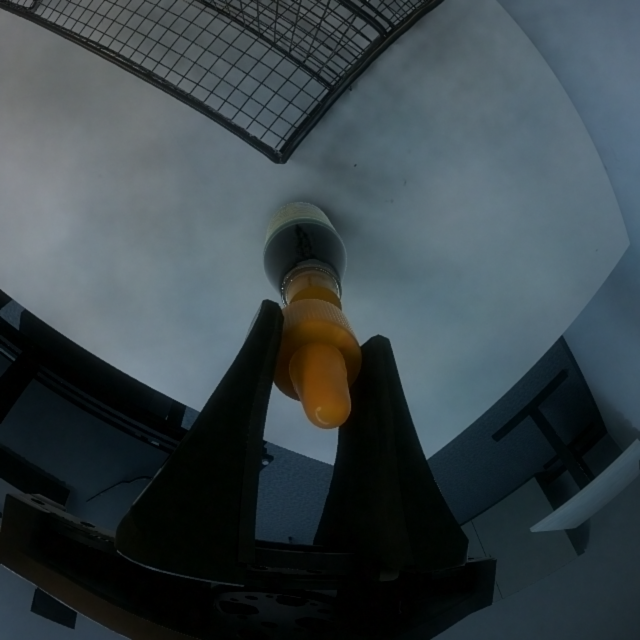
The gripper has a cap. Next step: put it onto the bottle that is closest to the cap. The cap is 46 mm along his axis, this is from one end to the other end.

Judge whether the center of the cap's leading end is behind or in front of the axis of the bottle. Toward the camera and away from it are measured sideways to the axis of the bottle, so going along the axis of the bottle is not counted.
In front

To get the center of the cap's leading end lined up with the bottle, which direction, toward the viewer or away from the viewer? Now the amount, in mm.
6.9 mm away

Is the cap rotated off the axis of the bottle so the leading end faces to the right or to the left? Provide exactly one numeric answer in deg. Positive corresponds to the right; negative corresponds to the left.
-3.2

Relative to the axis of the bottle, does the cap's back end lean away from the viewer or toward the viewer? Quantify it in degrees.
8.2° toward

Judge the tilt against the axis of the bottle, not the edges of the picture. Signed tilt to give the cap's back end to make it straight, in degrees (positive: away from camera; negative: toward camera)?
+8.2°

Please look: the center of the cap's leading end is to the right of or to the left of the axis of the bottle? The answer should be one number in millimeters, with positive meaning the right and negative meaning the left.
-4.4

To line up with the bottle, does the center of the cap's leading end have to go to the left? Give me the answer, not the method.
No

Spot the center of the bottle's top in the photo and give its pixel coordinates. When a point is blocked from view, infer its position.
(315, 310)

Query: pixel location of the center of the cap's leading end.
(309, 339)

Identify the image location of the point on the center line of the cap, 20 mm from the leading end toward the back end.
(316, 366)

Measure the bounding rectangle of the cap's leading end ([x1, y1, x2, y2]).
[266, 298, 351, 375]

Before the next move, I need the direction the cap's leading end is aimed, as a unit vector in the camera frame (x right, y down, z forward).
[-0.14, -0.36, 0.92]

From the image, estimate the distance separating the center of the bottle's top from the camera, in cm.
14.7 cm

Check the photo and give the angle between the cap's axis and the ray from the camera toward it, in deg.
25.7

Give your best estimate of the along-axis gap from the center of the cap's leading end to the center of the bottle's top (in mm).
32.7

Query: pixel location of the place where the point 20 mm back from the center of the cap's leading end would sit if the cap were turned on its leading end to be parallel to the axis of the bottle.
(314, 374)

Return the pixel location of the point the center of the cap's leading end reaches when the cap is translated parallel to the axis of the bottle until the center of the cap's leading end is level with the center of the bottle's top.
(303, 299)
